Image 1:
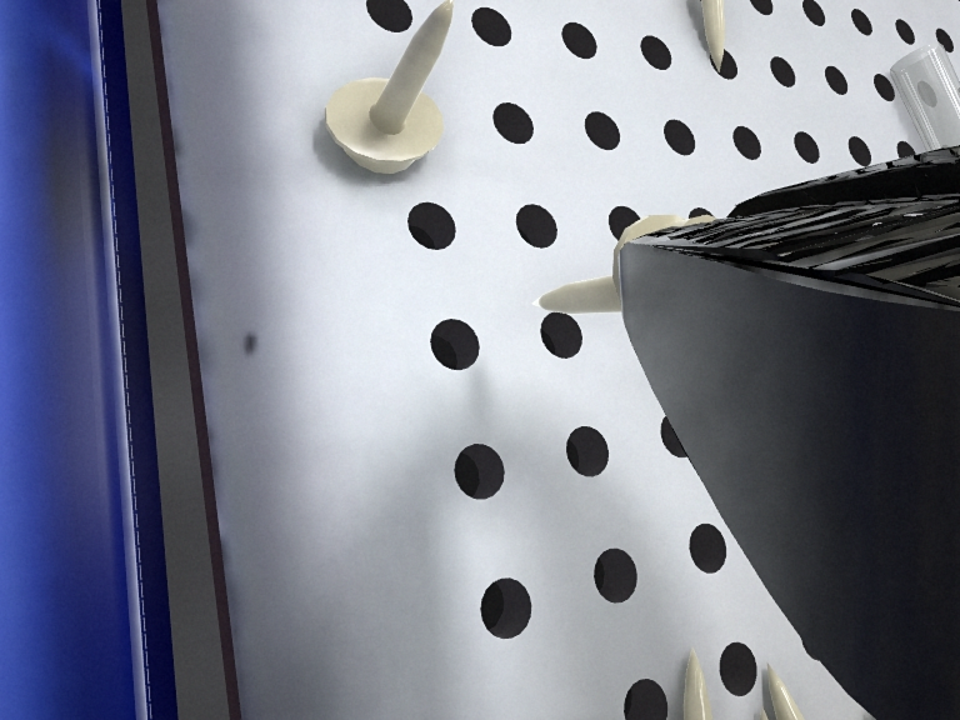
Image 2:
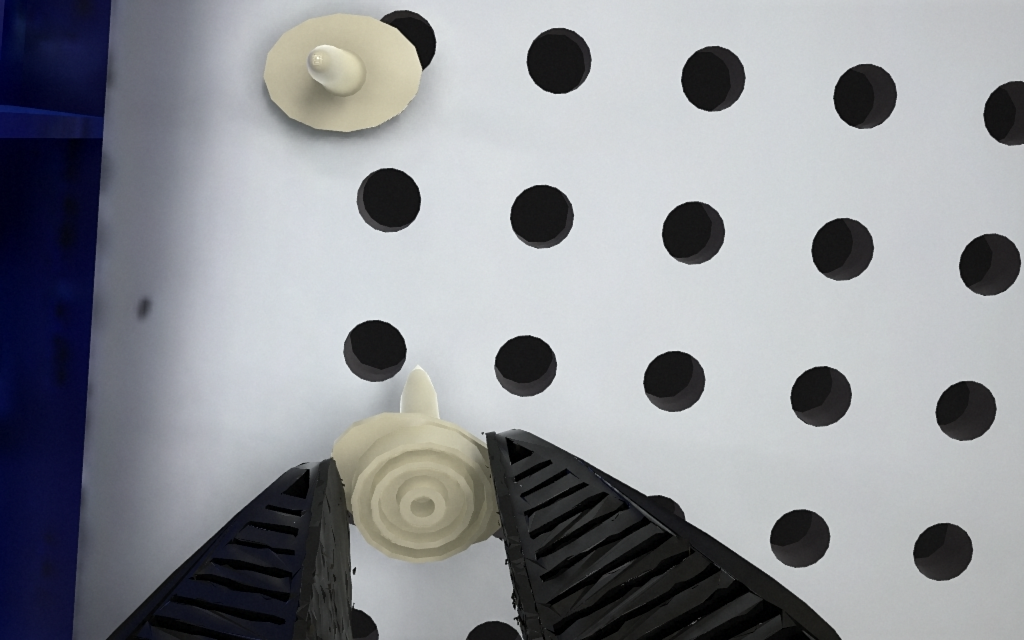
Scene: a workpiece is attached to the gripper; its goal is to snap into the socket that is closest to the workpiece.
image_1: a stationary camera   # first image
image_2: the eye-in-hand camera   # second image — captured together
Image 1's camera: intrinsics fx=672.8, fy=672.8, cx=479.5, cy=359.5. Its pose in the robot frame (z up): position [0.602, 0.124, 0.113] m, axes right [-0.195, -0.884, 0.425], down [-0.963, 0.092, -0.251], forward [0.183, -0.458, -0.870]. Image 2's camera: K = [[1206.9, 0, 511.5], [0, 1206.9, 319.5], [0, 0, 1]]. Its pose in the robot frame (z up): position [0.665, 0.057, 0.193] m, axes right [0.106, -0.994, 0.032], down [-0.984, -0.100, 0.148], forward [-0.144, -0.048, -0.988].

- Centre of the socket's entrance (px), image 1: (455, 344)
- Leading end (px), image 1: (531, 303)
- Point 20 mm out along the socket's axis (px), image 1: (502, 311)
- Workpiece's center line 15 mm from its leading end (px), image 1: (588, 296)
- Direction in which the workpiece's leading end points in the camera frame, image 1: [-0.53, 0.00, 0.85]
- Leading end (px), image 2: (417, 364)
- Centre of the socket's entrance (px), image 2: (375, 351)
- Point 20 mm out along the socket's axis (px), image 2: (364, 374)
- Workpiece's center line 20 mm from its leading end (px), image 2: (420, 430)
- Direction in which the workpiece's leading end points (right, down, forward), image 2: [-0.09, -0.40, 0.91]
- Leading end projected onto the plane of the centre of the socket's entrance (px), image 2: (422, 344)
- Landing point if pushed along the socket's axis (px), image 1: (488, 332)

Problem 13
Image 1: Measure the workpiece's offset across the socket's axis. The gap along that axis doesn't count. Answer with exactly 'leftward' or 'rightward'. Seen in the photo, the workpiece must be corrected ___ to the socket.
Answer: leftward

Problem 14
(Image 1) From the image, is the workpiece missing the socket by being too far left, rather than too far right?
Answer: No

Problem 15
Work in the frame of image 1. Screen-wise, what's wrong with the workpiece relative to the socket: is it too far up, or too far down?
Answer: It's too far up on the screen.

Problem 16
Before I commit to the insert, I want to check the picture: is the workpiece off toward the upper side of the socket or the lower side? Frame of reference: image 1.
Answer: It's off toward the upper side in the picture.

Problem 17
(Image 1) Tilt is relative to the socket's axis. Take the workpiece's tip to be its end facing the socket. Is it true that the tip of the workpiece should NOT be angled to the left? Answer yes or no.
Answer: yes

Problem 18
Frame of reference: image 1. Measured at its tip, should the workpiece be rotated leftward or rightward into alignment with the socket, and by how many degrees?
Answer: Rightward, 8°

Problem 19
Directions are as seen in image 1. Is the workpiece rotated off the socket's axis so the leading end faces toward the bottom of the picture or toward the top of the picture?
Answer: Up

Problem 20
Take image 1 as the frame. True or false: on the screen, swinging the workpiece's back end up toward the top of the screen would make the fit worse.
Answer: False
